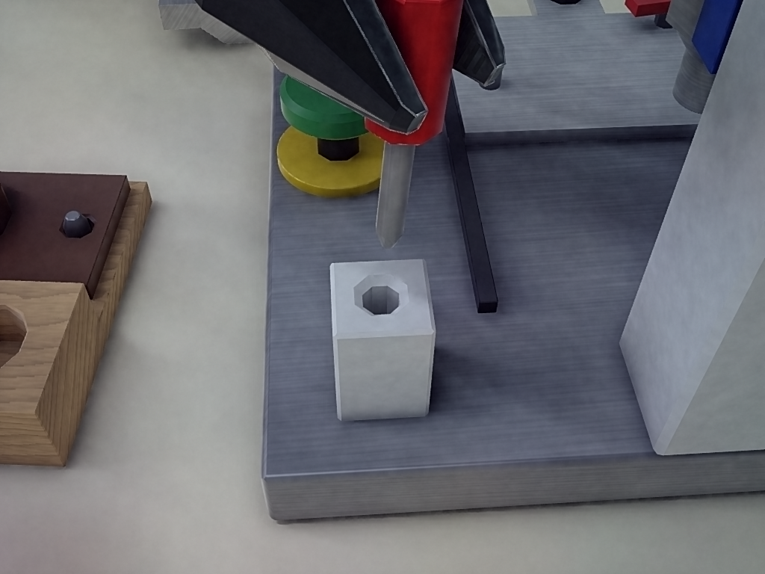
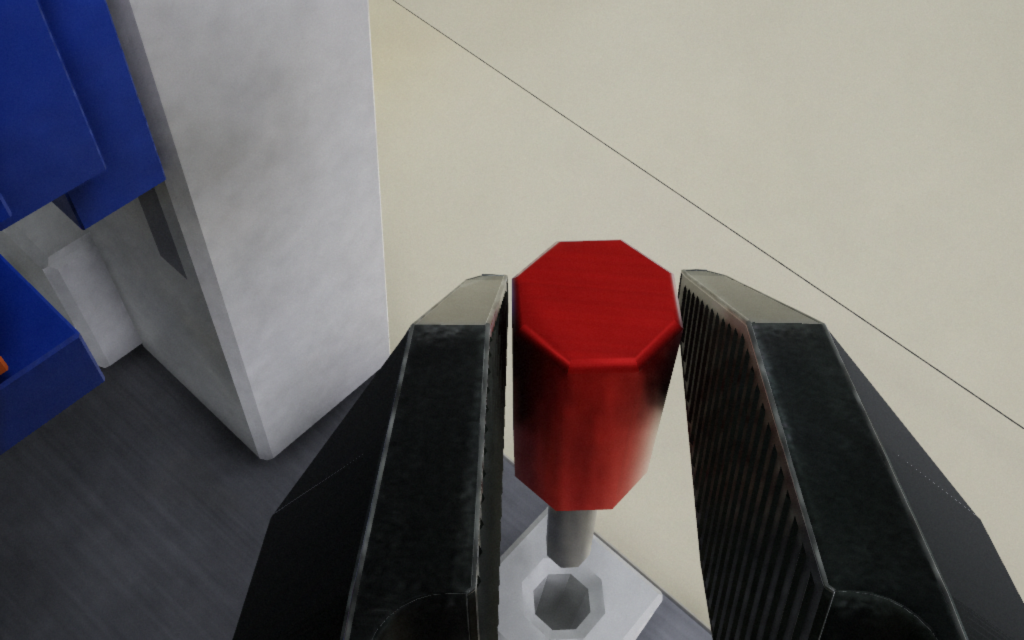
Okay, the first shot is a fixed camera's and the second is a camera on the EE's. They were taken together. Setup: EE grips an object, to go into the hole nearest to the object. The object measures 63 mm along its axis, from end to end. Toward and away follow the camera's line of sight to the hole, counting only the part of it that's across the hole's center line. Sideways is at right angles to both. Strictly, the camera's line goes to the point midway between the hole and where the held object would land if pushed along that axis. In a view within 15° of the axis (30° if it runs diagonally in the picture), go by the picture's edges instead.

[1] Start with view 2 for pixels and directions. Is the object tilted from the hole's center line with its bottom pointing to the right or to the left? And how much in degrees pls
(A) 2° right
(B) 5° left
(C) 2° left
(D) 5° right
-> D

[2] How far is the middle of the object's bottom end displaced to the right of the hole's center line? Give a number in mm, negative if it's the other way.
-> -1.5

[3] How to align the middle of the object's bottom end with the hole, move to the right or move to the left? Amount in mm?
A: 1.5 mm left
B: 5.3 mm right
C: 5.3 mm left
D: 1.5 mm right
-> D
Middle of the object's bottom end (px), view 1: [387, 245]
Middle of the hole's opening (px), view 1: [381, 294]
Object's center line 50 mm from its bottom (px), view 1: [411, 47]
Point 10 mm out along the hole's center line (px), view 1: [381, 266]
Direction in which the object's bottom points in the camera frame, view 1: [-0.08, 0.69, 0.72]
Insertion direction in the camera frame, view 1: [-0.01, 0.66, 0.75]
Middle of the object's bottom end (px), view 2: [566, 559]
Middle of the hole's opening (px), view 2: [563, 597]
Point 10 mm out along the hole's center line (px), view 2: [571, 576]
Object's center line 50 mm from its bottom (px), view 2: [587, 374]
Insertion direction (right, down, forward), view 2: [-0.08, 0.56, 0.82]
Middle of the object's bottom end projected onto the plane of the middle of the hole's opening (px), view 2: [553, 594]
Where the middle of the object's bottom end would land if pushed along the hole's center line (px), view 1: [386, 292]

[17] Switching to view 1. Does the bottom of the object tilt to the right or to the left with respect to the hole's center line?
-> Left
